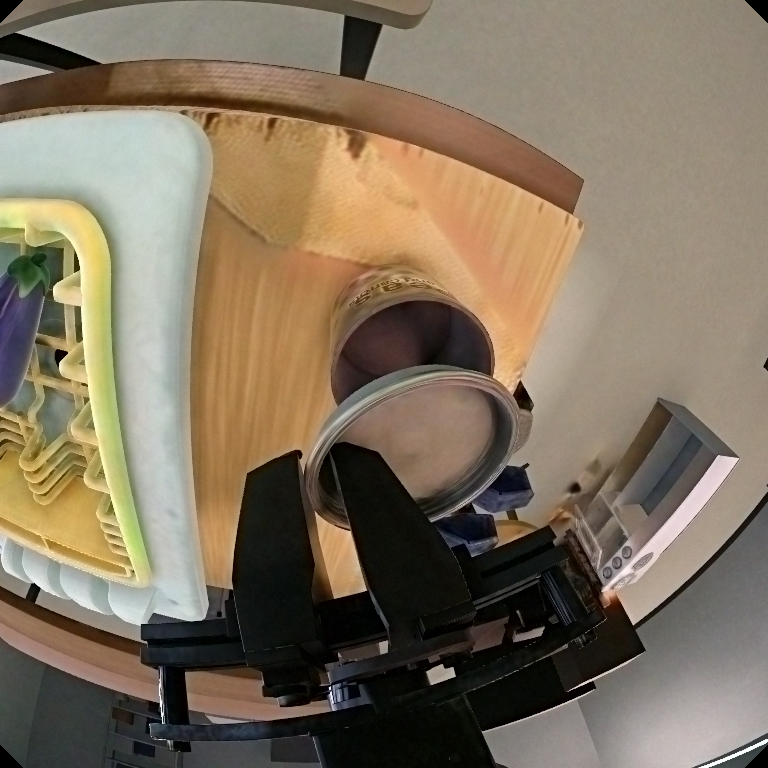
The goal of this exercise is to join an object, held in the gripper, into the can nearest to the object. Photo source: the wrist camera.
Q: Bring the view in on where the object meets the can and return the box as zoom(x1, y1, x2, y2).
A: zoom(210, 210, 560, 560)
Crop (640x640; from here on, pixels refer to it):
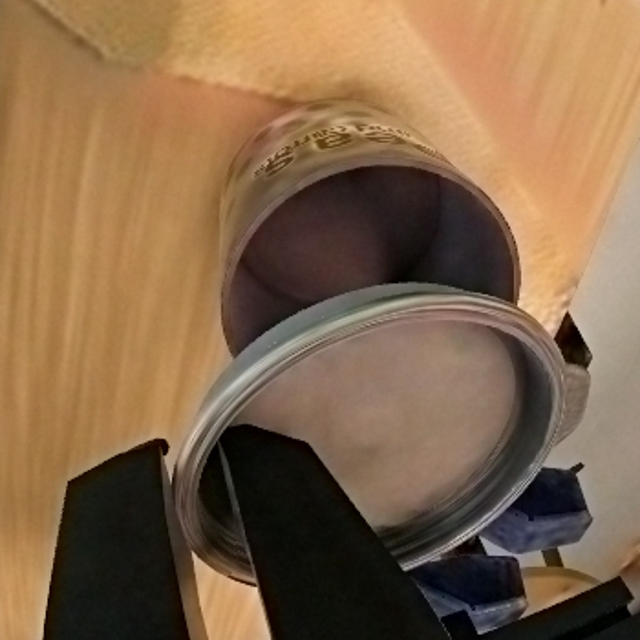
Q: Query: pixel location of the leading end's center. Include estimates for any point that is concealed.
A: (366, 434)
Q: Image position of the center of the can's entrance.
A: (376, 306)
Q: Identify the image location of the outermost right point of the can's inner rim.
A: (512, 258)
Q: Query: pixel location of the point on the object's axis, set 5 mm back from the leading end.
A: (377, 456)
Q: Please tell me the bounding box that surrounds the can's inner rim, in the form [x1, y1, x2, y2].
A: [230, 167, 513, 421]
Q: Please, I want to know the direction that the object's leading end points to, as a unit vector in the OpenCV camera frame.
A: [-0.28, -0.57, 0.77]
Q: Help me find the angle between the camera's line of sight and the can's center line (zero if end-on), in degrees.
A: 32 degrees
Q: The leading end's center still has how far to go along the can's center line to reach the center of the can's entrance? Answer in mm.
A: 33.8 mm
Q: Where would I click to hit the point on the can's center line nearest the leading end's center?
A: (420, 410)
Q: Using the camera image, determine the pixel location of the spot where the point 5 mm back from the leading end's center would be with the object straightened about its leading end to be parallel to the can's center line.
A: (373, 455)
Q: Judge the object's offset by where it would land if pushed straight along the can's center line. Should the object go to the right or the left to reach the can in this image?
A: The right
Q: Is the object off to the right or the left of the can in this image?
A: The left
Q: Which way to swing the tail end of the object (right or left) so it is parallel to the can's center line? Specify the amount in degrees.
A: Left, 7 degrees
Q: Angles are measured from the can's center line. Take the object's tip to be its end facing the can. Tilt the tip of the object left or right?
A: Right
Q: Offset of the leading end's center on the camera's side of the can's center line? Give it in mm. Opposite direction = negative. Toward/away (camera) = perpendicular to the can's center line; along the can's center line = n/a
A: -1.1
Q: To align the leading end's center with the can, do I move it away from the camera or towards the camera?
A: Towards
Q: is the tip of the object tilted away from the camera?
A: no
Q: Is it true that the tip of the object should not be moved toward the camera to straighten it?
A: Yes
